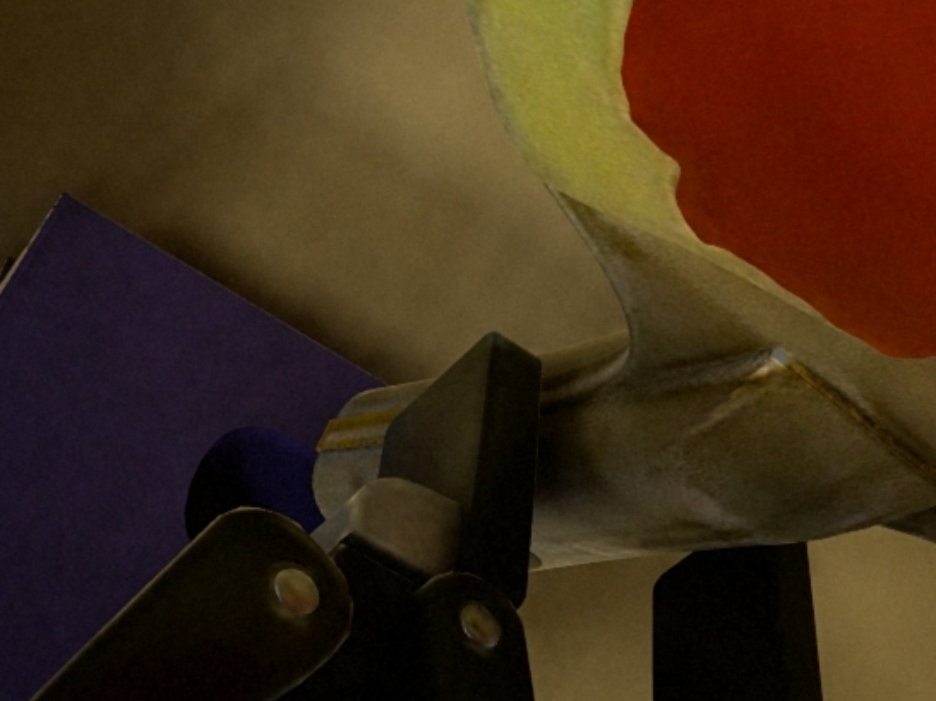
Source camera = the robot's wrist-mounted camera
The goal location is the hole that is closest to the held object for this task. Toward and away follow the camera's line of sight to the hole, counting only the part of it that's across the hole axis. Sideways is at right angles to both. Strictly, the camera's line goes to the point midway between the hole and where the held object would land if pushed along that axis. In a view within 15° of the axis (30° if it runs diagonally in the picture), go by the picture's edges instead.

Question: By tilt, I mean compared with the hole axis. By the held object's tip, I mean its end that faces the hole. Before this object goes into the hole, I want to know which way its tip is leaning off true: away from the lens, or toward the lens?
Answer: Away from the lens

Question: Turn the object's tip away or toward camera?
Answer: toward

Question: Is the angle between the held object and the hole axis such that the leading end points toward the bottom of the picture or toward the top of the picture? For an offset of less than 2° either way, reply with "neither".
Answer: Up

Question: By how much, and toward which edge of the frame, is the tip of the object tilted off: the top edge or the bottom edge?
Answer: 12° toward the top edge

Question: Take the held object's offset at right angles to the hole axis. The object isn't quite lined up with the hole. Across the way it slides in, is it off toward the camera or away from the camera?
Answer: away

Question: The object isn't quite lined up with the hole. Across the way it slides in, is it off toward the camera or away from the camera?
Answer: away
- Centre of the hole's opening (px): x=296, y=524
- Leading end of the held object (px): x=410, y=489
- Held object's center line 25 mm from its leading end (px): x=495, y=476
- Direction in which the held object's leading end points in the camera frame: [-0.60, 0.13, 0.79]
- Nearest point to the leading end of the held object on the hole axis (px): x=373, y=468
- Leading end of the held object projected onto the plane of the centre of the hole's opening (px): x=331, y=543
